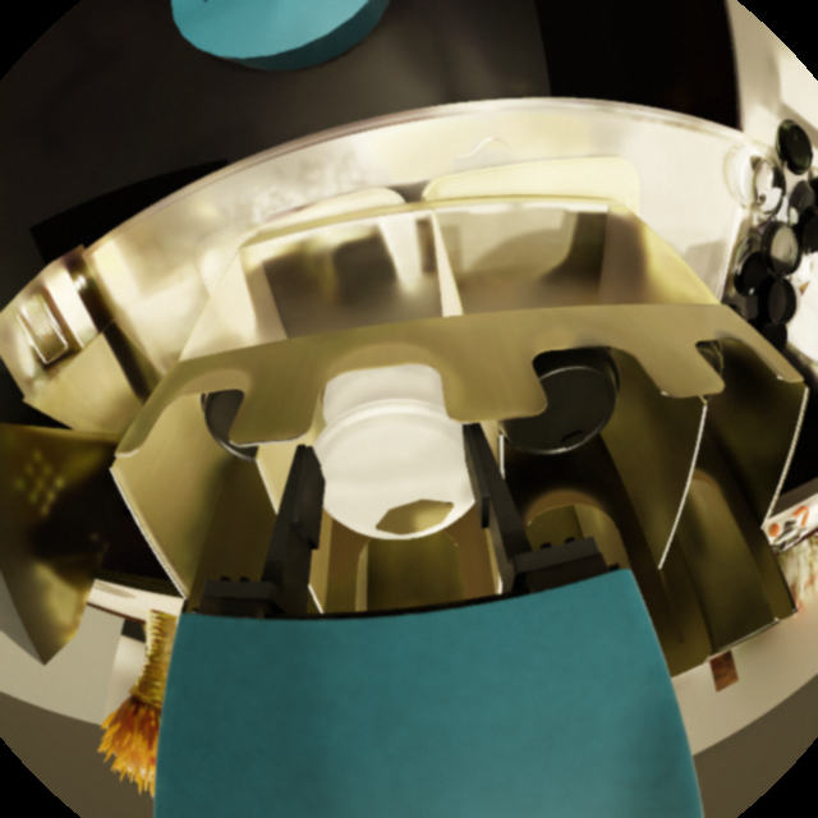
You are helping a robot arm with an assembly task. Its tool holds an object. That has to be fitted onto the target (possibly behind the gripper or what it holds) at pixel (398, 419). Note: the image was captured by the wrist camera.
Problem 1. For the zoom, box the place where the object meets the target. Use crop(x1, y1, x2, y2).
crop(280, 300, 540, 560)
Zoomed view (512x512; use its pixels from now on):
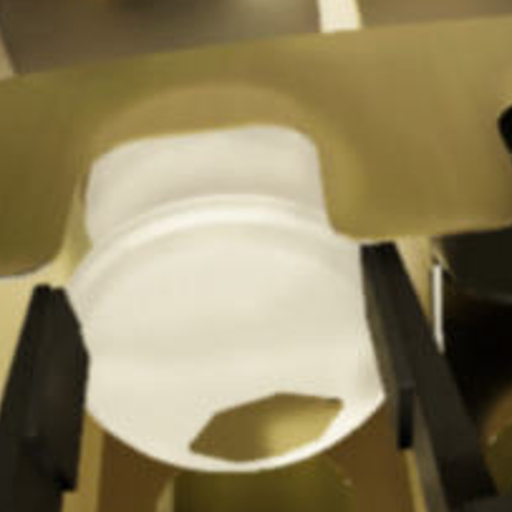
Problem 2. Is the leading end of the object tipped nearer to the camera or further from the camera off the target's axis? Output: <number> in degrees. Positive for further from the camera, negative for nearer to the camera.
11
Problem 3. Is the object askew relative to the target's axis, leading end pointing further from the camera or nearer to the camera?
Further
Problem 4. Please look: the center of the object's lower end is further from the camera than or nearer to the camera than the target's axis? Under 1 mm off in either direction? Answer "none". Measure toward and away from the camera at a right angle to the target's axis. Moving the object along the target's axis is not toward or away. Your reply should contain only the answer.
none
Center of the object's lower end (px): [232, 345]
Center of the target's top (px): [234, 235]
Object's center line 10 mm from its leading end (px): [233, 371]
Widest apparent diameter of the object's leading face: 345 px
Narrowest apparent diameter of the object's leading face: 261 px
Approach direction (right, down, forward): [-0.02, -0.67, 0.74]
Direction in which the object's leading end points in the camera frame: [-0.05, -0.52, 0.85]
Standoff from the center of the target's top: 41.6 mm
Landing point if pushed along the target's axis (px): [233, 234]
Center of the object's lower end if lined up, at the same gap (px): [234, 345]
